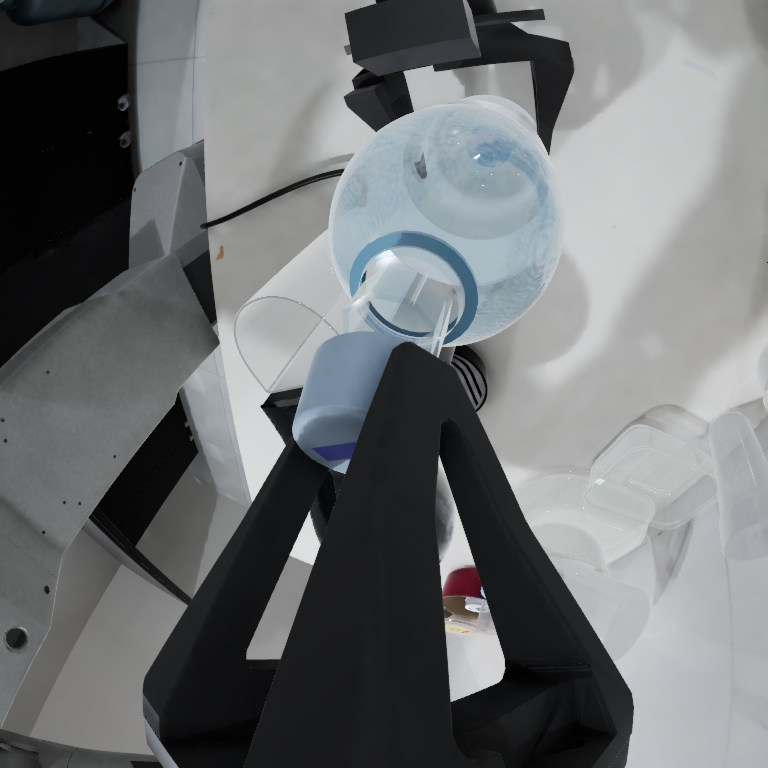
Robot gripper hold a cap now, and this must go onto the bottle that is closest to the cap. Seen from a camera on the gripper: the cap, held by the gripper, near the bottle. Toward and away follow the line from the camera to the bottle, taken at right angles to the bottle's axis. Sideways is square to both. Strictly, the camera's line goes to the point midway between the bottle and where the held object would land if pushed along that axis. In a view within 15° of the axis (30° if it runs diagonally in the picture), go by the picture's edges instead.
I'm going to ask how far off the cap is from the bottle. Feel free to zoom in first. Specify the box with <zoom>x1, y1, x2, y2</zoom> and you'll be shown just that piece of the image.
<zoom>250, 280, 490, 520</zoom>
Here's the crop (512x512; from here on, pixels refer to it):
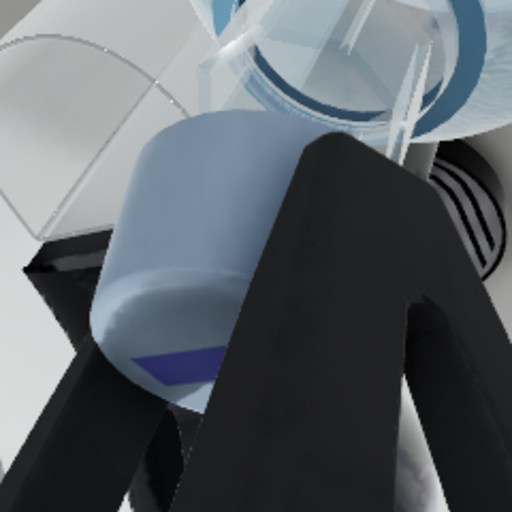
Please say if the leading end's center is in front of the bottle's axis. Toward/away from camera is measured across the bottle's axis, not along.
No
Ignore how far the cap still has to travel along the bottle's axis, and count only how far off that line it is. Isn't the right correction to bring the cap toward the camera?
Yes
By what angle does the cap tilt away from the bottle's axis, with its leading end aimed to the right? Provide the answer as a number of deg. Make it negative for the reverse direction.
-11
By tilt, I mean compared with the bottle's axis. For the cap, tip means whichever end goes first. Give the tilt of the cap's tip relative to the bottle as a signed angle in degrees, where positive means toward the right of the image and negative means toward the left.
-11°
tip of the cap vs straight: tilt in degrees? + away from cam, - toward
-6°
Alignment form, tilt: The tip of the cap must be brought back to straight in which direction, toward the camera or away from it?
The tip must be brought back 6° away from the camera.
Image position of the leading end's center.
(269, 211)
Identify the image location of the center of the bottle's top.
(297, 124)
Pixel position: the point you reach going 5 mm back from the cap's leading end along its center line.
(260, 252)
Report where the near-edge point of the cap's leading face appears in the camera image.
(318, 122)
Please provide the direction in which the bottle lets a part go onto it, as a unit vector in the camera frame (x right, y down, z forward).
[0.30, -0.66, 0.69]
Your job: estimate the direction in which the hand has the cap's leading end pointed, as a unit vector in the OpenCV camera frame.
[0.15, -0.79, 0.60]
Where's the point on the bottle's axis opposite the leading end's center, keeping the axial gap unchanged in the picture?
(279, 159)
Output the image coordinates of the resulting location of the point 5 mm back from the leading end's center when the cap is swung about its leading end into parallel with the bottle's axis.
(252, 245)
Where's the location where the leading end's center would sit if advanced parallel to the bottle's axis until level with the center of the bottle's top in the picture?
(286, 176)
